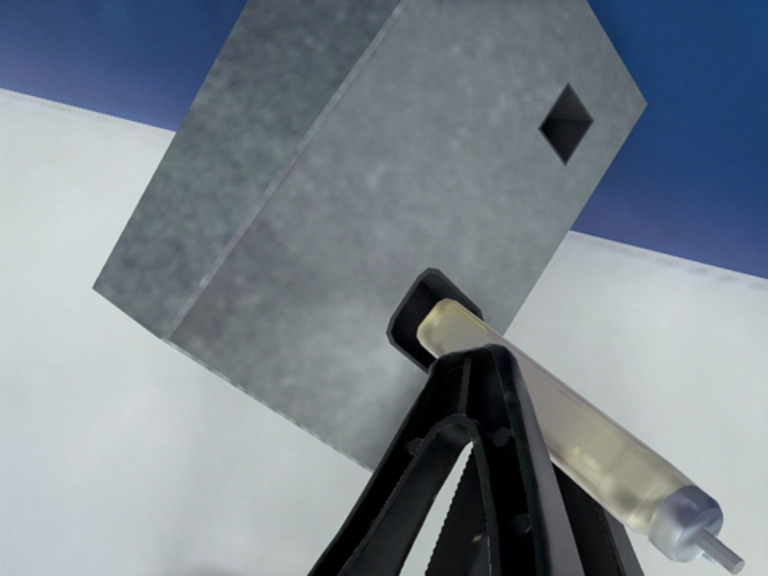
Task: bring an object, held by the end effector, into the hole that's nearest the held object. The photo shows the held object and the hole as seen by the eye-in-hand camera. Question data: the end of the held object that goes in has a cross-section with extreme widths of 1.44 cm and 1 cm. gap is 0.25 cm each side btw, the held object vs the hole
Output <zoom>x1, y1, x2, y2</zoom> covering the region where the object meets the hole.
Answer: <zoom>290, 136, 730, 576</zoom>
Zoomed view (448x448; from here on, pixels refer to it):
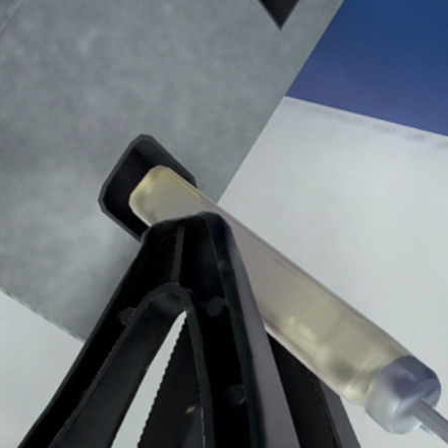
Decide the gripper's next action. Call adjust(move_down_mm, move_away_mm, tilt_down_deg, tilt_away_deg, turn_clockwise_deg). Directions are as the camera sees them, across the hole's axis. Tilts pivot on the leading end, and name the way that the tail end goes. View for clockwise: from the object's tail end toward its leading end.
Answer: adjust(0.3, 0.1, -12, 2, 3)
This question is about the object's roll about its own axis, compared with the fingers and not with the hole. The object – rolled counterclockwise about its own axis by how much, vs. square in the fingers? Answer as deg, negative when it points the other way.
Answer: -0.8
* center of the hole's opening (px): [149, 193]
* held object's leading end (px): [160, 196]
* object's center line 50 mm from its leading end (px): [360, 361]
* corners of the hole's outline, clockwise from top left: [142, 132], [198, 186], [157, 251], [96, 201]
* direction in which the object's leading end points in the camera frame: [-0.47, -0.40, 0.79]
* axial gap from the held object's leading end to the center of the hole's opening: 3 mm
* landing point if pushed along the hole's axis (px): [150, 192]
